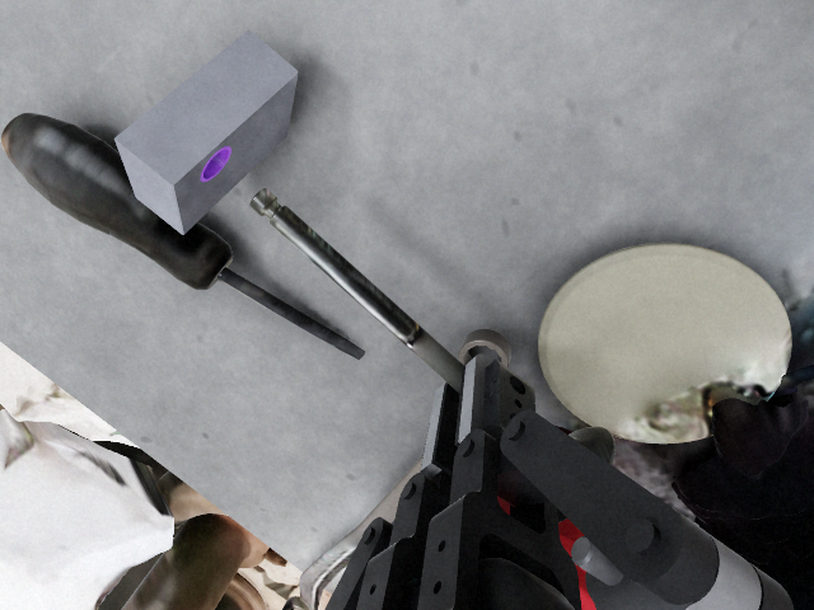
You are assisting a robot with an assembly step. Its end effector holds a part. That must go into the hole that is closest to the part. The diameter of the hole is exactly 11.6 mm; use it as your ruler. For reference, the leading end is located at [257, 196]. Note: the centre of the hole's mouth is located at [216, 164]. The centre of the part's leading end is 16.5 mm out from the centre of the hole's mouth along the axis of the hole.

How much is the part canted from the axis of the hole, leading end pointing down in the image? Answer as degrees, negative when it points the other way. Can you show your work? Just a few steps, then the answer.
Leading end at [257, 196]
50 mm back along its center line: [374, 301]
If it were straight, that would be at [379, 295]
The difference has a component of 7.3 px down in the image
At about 3.08 px/mm, that's 7.3 / 3.08 = 2.4 mm
Its tail end leans asin(2.4 / 50) = 3° that way, so its leading end points up in the image
=> -3
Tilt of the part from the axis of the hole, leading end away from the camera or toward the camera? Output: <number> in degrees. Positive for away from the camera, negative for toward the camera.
1
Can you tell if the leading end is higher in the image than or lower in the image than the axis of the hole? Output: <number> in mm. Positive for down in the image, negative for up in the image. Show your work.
Leading end at [257, 196], hole at [216, 164]
Gap along the axis ≈ 16.5 mm
Pushed straight in, it lands at [216, 163]
Its miss has a component of 1.1 px up in the image
Scale that way ≈ 3.15 px/mm
Offset = 1.1 / 3.15 = 0.3 mm
=> -0.3
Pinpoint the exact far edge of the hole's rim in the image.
[221, 168]
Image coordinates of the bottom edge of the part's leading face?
[249, 206]
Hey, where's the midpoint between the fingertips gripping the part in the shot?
[480, 400]
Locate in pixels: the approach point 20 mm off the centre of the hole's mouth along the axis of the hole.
[265, 204]
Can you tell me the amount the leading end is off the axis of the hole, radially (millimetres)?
0.5 mm
